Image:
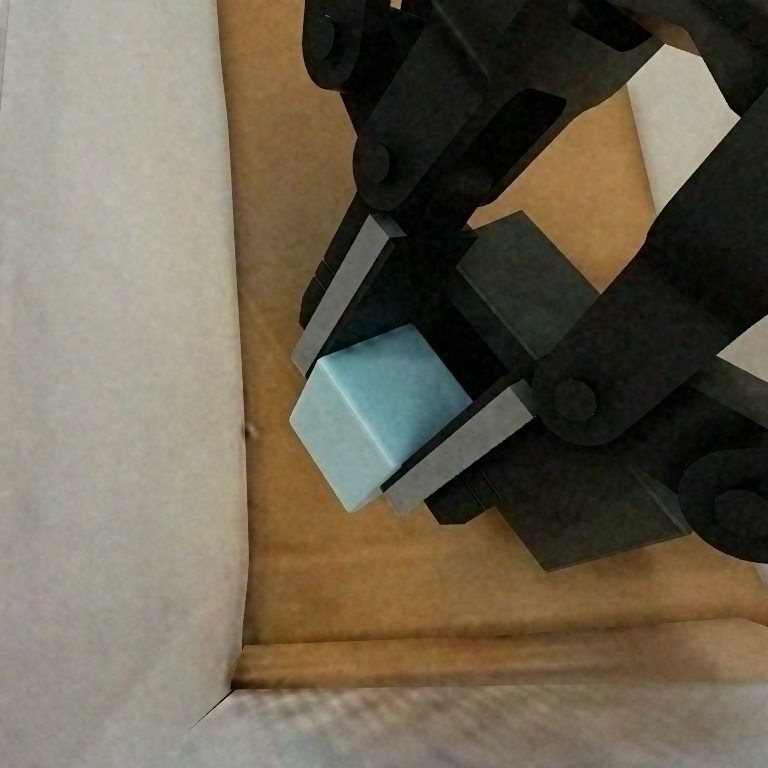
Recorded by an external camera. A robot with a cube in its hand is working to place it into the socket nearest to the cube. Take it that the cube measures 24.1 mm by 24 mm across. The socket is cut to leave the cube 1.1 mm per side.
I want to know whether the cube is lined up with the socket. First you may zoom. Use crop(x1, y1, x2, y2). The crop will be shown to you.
crop(310, 200, 600, 490)
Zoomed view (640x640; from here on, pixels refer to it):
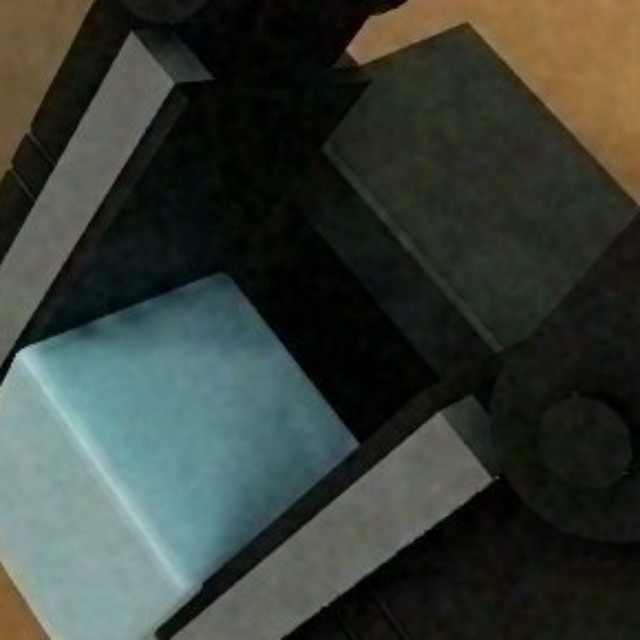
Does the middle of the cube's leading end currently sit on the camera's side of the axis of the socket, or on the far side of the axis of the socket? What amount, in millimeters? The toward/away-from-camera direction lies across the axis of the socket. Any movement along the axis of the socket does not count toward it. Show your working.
Leading end at [247, 432], socket at [323, 383]
Gap along the axis ≈ 7.4 mm
Pushed straight in, it lands at [301, 400]
Its miss has a component of 27.8 px away from the camera
Scale that way ≈ 6.03 px/mm
Offset = 27.8 / 6.03 = 4.6 mm
Answer: Far side, 4.6 mm
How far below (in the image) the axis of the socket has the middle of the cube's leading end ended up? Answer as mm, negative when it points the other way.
0.3
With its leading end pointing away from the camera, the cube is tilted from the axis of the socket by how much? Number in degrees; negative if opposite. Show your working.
If it were straight, the cube would be seen about 58° from end-on
It's seen about 51° from end-on
Its rear end leans 58 - 51 = 7° towards the camera, so its leading end points away from the camera
Answer: 7
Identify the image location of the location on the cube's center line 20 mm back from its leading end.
[88, 514]
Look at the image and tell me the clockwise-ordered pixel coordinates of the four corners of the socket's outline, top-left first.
[292, 200], [482, 428], [350, 541], [201, 349]
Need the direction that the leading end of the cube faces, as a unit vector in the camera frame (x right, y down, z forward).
[0.74, -0.34, 0.58]
